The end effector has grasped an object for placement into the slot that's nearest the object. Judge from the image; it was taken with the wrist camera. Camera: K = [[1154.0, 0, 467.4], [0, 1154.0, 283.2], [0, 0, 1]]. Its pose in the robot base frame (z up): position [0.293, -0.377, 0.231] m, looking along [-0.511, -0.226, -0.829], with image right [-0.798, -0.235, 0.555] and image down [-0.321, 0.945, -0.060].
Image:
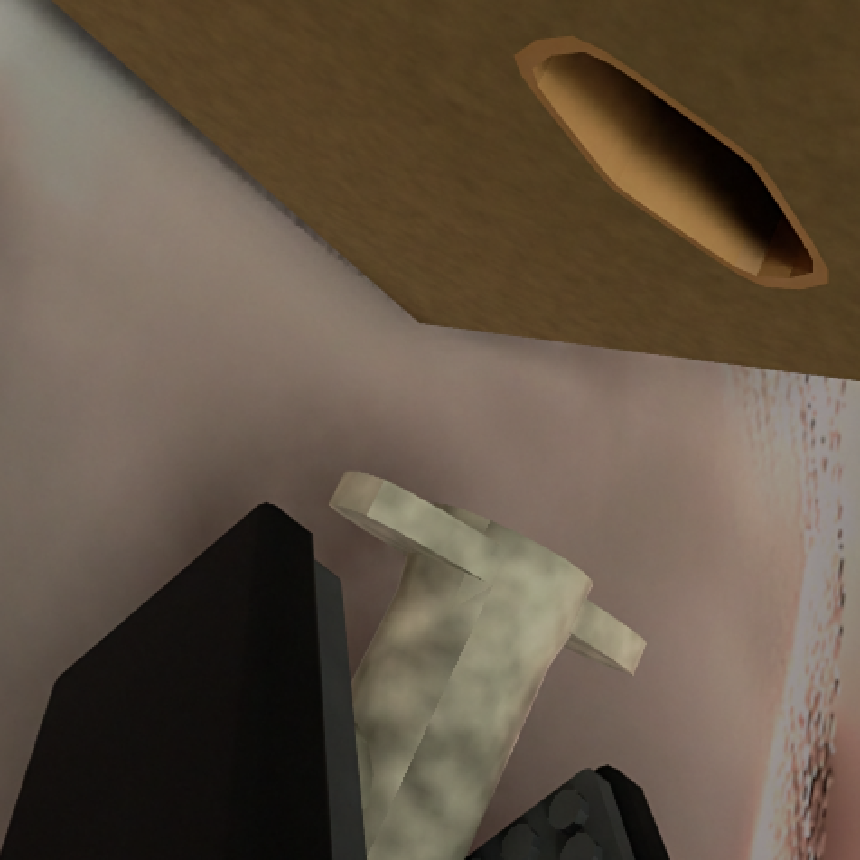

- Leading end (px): (510, 544)
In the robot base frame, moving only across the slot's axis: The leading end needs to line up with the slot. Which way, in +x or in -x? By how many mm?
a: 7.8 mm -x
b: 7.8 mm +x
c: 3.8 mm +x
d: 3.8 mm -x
c
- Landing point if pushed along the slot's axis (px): (663, 207)
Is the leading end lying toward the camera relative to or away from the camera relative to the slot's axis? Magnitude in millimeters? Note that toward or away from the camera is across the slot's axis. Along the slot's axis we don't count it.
Away, 6.9 mm
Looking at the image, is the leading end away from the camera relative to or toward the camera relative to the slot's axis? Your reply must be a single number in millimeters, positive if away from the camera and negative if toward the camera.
6.9
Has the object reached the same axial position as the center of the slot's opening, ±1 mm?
No
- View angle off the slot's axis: 61°
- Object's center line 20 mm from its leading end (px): (403, 775)
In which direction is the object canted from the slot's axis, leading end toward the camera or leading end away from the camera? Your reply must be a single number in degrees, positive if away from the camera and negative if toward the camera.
-1
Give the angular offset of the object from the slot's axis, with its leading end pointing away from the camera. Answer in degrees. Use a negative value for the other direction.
-1
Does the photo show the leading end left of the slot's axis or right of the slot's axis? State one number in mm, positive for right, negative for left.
-0.1
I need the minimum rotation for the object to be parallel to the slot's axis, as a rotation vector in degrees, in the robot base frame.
[1, 0, 0]
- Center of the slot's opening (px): (678, 175)
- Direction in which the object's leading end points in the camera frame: [0.44, -0.84, 0.32]
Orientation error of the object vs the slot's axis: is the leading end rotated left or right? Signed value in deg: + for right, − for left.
1
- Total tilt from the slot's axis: 2°
